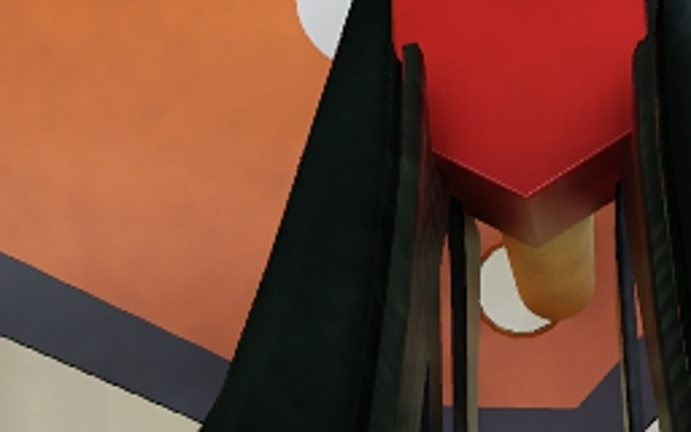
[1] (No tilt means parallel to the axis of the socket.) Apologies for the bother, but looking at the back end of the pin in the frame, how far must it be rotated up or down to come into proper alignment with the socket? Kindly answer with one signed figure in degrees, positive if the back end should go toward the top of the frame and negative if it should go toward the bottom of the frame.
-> -11°
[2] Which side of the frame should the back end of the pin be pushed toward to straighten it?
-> Right
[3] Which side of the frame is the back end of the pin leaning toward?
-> Left
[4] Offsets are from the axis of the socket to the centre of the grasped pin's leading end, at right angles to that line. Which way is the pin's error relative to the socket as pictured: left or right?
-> Right
